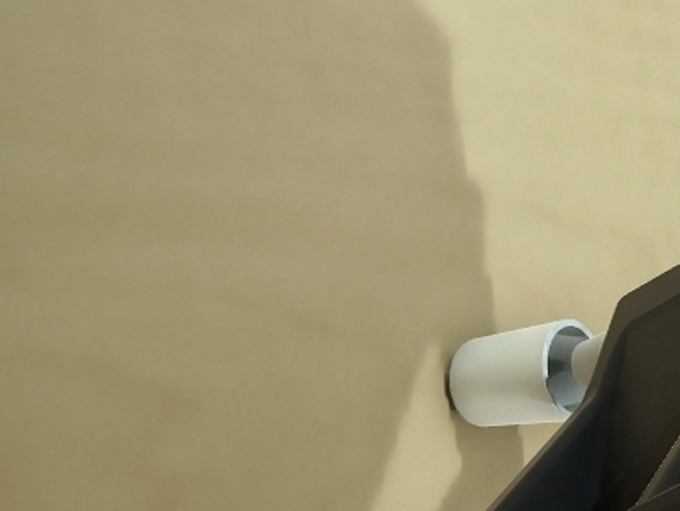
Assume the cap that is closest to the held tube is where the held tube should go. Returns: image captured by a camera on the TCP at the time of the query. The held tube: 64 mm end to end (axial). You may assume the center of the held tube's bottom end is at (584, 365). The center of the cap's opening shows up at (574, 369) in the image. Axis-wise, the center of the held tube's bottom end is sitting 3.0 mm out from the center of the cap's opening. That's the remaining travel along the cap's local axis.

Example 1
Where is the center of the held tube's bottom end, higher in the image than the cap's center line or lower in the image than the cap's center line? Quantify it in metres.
higher, 0.0003 m
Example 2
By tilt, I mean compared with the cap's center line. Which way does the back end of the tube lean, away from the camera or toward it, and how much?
Toward the camera, 6 degrees.
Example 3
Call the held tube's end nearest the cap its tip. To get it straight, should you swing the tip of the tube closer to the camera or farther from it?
closer
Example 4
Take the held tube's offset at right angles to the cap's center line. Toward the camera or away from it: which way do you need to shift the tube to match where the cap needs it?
Away
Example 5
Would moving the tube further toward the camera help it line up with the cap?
No
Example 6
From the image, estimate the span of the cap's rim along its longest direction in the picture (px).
87 px
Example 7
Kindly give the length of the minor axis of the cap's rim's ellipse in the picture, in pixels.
51 px
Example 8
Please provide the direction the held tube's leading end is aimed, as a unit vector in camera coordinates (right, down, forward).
[-0.76, 0.21, 0.61]
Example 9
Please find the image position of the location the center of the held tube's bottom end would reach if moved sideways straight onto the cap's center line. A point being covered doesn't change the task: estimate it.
(590, 367)
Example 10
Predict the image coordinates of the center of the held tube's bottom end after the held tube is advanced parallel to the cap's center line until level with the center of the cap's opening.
(567, 368)
